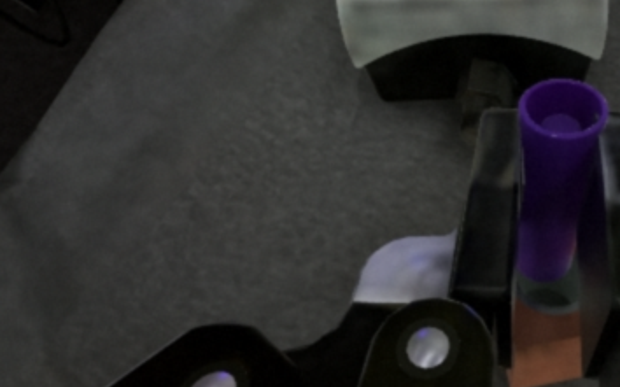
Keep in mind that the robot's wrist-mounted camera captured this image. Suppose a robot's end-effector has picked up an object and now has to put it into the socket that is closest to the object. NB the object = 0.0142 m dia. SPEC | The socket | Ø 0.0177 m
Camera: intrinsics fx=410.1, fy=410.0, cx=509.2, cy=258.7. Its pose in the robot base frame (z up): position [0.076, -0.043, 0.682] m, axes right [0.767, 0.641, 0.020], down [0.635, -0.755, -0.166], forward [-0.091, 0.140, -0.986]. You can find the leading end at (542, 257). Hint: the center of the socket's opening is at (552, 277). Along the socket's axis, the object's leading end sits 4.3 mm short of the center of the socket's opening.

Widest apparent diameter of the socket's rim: 71 px
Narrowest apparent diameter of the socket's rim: 55 px

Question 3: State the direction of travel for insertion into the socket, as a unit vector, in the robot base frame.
[0.30, -0.41, -0.86]

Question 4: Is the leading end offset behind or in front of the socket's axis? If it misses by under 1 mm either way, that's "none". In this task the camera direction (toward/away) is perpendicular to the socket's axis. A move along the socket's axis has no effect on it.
Behind

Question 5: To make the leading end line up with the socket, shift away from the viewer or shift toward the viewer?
Toward

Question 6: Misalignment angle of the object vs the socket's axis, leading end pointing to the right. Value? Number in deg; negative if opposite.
1

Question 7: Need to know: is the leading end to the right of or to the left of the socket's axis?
Left

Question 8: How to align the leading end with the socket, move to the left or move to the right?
Right

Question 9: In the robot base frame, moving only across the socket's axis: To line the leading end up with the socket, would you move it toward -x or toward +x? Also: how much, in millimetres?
3.6 mm +x
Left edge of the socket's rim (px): (517, 270)

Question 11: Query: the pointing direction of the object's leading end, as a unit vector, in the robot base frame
[0.25, -0.27, -0.93]
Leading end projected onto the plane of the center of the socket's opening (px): (540, 268)

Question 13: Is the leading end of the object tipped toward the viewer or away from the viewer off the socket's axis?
Away

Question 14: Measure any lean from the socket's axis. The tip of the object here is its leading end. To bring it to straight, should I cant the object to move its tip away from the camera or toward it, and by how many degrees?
Tip toward the camera, 9°
